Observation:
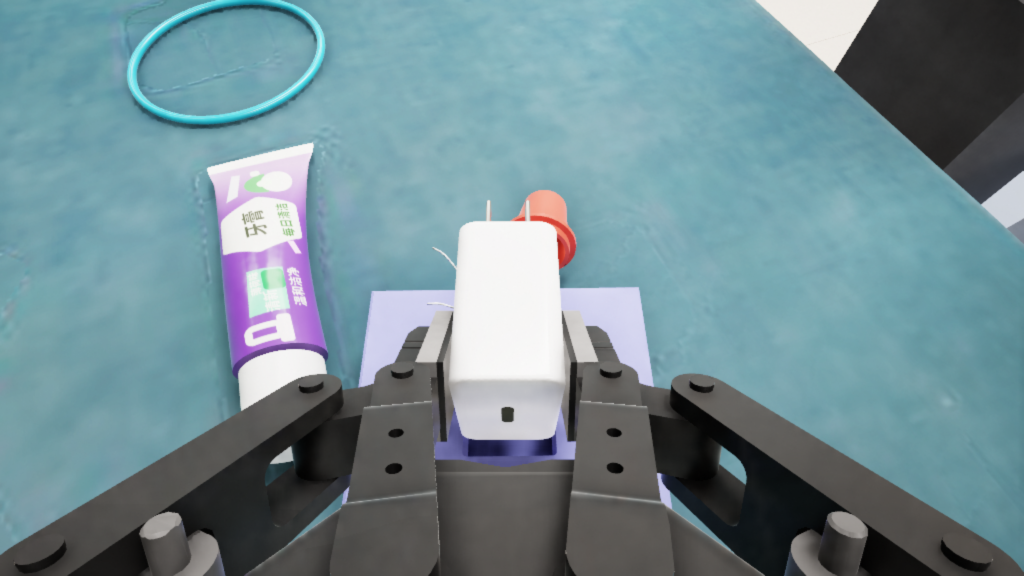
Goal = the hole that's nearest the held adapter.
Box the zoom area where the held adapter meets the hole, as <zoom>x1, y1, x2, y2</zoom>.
<zoom>410, 260, 650, 500</zoom>
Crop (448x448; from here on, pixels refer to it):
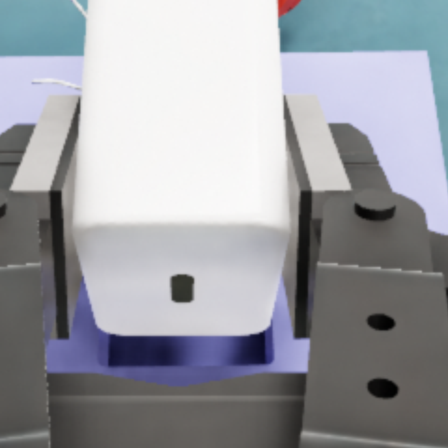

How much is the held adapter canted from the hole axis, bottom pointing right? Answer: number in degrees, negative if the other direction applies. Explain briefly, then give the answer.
Bottom at (183, 202)
30 mm back along its center line: (182, 124)
If it were straight, that would be at (180, 135)
The difference has a component of 2.4 px right
At about 6.24 px/mm, that's 2.4 / 6.24 = 0.4 mm
Its upper end leans asin(0.4 / 30) = 1° that way, so its bottom points left
Final answer: -1

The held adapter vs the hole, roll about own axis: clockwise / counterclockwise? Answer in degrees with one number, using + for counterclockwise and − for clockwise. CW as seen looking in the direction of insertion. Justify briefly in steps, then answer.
Across its bottom, its midline runs from (114, 202) to (253, 202)
Matched to the hole, that would run from (114, 202) to (253, 201)
So it's rolled about 1° clockwise
Final answer: -1

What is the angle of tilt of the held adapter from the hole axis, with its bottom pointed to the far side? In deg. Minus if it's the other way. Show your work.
If it were straight, the held adapter would be seen about 20° from end-on
It's seen about 24° from end-on
Its upper end leans 24 - 20 = 4° to the far side, so its bottom points to the near side
Final answer: -4

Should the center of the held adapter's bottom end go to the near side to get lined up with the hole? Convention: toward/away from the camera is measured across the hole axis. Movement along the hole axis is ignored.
yes

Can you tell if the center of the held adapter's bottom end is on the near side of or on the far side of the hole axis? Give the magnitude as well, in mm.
far side, 2.7 mm
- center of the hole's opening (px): (184, 223)
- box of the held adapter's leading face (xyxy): [107, 86, 258, 337]
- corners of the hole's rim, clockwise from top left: (106, 101), (260, 99), (274, 365), (97, 367)
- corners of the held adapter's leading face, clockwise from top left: (119, 86), (248, 86), (258, 337), (107, 337)
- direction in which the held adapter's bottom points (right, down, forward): [0.00, 0.55, 0.84]
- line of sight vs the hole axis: 19°
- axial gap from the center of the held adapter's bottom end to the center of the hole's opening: 4.5 mm
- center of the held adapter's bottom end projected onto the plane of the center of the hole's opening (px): (184, 210)
